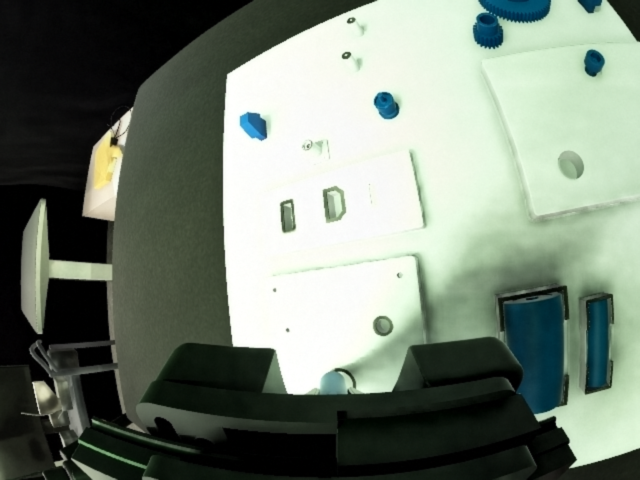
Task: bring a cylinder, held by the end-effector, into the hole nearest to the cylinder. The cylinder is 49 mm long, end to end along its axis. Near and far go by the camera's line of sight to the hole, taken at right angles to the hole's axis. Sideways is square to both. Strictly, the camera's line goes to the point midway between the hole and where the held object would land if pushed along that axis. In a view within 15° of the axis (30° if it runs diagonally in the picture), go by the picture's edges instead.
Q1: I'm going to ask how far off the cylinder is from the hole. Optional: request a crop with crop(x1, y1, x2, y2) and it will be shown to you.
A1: crop(280, 330, 380, 430)
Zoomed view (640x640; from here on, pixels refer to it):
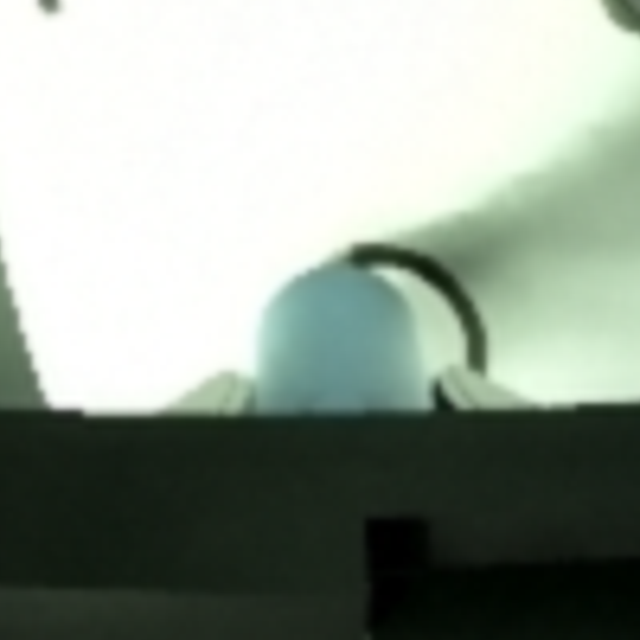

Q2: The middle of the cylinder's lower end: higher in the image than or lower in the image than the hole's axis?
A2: higher

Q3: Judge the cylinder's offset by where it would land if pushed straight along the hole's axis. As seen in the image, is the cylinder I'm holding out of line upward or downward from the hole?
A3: upward

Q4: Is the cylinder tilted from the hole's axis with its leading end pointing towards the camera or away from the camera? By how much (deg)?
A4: 24° away

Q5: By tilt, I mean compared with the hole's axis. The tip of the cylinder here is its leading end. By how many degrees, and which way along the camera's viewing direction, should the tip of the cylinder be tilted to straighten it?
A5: 24° toward the camera
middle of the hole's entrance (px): (388,343)
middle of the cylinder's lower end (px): (337,339)
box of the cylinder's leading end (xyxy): [255, 263, 418, 413]
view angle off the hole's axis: 32°
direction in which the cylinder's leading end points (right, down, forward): [0.03, 0.20, 0.98]
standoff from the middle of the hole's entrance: 7.6 mm
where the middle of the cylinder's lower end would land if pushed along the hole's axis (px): (370,315)
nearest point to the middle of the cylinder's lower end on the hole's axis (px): (356,368)
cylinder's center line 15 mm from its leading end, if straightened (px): (264,389)
